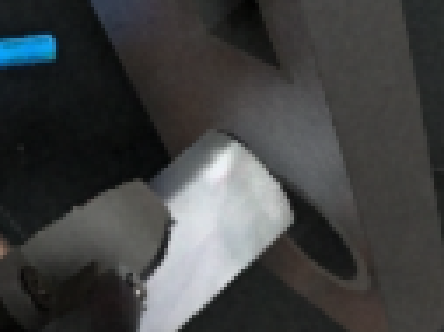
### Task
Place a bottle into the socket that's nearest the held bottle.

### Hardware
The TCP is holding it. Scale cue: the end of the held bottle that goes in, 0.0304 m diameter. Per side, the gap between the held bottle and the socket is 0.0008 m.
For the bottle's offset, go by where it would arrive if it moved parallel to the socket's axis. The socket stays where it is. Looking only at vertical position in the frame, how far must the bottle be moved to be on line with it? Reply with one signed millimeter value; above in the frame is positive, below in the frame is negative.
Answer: -20.2 mm

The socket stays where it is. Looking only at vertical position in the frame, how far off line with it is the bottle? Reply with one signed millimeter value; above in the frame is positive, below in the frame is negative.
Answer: +20.2 mm

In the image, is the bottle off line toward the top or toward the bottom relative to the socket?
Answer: Toward the top
